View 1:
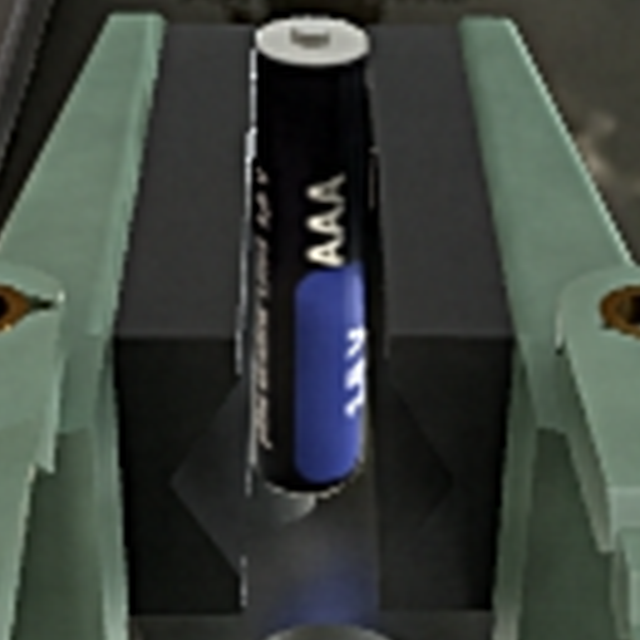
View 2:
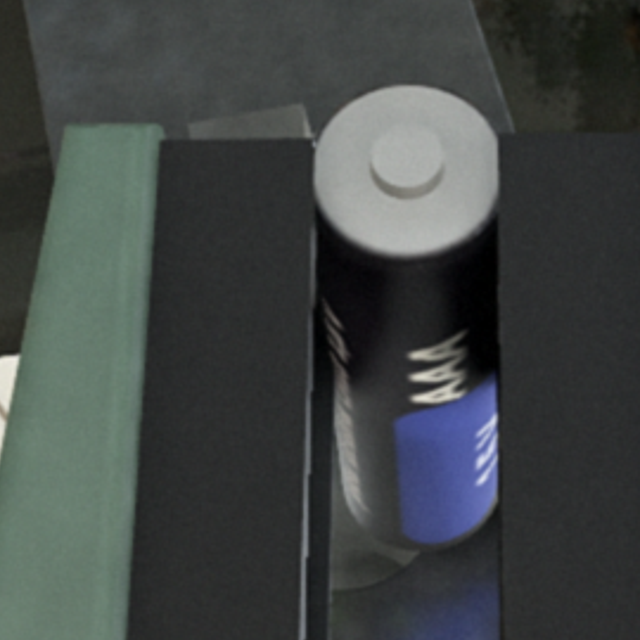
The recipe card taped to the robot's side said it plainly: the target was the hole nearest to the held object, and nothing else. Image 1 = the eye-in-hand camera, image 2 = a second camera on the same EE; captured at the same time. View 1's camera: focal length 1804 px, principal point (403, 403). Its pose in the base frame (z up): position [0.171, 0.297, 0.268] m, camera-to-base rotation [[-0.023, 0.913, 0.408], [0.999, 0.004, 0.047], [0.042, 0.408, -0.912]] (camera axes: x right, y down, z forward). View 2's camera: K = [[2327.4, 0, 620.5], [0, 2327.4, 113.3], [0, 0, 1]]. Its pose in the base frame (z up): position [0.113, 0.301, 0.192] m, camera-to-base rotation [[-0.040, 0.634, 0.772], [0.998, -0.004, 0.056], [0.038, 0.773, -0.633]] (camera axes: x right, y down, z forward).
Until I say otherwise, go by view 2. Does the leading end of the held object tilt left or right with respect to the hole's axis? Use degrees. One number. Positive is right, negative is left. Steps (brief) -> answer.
Leading end at (422, 480)
30 mm back along its center line: (413, 282)
If it were straight, that would be at (425, 203)
The difference has a component of 14.2 px left
At about 18.33 px/mm, that's 14.2 / 18.33 = 0.8 mm
Its back end leans asin(0.8 / 30) = 2° that way, so its leading end points right
Answer: +2
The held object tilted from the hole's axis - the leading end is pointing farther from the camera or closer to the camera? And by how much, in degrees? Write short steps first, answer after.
Leading end at (422, 480)
30 mm back along its center line: (413, 282)
If it were straight, that would be at (425, 203)
The difference has a component of 74.5 px closer to the camera
At about 14.77 px/mm, that's 74.5 / 14.77 = 5.0 mm
Its back end leans asin(5.0 / 30) = 10° that way, so its leading end points farther from the camera
Answer: Farther, 10 degrees
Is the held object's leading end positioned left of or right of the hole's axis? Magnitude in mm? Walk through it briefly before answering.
Leading end at (422, 480), hole at (342, 505)
Gap along the axis ≈ 3.0 mm
Pushed straight in, it lands at (422, 504)
Its miss has a component of 80.2 px right
Scale that way ≈ 15.19 px/mm
Offset = 80.2 / 15.19 = 5.3 mm
Answer: Right, 5.3 mm
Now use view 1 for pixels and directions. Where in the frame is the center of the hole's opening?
(250, 496)
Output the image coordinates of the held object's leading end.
(307, 469)
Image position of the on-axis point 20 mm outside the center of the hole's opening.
(254, 300)
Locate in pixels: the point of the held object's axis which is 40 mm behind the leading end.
(312, 76)
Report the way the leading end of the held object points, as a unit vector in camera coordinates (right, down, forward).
[-0.04, 0.83, 0.56]
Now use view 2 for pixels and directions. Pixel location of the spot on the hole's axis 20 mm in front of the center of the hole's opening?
(335, 335)
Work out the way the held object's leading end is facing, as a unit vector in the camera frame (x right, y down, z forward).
[-0.06, 0.49, 0.87]
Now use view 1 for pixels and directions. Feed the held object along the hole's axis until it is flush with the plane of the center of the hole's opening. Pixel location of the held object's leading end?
(306, 497)
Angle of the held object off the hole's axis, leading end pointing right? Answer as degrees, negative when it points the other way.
+1
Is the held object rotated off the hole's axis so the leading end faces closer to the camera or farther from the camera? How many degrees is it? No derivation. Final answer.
Farther, 10 degrees
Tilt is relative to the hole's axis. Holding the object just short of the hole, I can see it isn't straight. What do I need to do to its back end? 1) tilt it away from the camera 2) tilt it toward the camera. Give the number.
1
